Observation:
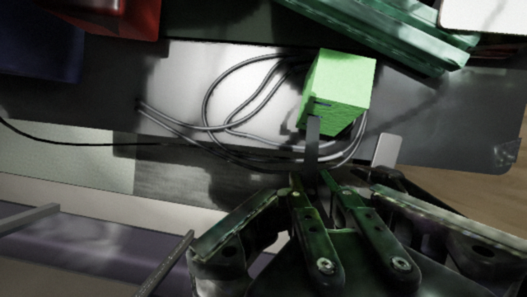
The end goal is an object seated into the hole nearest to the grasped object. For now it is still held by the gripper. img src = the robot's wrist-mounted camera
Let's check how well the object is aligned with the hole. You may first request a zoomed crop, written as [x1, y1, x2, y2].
[260, 80, 360, 180]
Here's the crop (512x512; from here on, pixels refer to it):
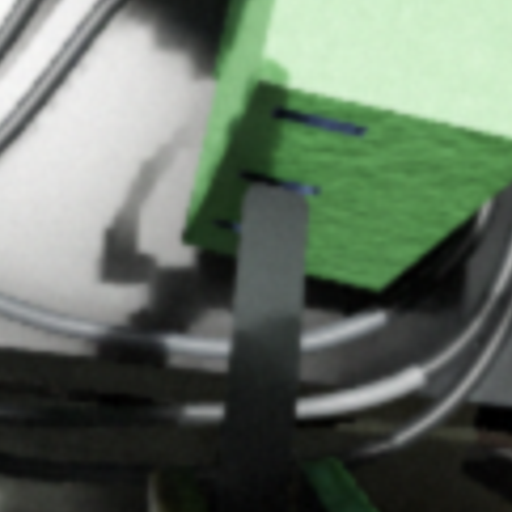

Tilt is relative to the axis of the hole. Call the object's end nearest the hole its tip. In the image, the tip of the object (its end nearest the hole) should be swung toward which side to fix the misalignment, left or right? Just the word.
right

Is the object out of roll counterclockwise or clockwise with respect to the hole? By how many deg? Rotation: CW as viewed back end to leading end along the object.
Unclear from this view: probably between 19° clockwise and 10° counterclockwise. A closer look or another angle would help.

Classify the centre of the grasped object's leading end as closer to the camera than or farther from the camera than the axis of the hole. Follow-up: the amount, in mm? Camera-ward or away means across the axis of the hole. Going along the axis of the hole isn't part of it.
1 mm farther

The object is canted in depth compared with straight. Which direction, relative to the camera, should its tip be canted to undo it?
Toward the camera

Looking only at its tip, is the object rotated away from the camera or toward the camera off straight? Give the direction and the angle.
Away from the camera, 8°

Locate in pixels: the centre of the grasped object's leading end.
[278, 188]

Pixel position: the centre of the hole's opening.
[278, 183]

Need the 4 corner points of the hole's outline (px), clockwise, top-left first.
[244, 171], [318, 188], [313, 195], [240, 178]

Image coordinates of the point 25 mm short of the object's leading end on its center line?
[266, 308]

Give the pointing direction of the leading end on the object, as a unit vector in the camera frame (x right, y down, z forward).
[0.17, -0.92, 0.36]

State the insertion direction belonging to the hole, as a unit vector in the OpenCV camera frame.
[0.24, -0.95, 0.21]

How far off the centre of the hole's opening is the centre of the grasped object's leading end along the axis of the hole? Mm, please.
1 mm

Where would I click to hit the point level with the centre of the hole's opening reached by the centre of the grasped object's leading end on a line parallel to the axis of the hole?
[279, 184]

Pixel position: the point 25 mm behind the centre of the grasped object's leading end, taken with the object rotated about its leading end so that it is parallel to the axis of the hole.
[252, 313]

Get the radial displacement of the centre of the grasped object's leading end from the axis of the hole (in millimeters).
1
